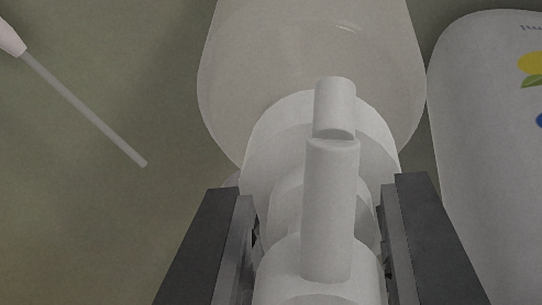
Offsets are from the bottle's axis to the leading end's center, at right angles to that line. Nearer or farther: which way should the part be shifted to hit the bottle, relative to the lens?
Farther

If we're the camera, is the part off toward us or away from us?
toward us

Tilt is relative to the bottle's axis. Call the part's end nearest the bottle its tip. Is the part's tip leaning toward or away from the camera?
It's leaning away from the camera.

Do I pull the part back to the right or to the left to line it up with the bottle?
left

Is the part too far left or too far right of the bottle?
right
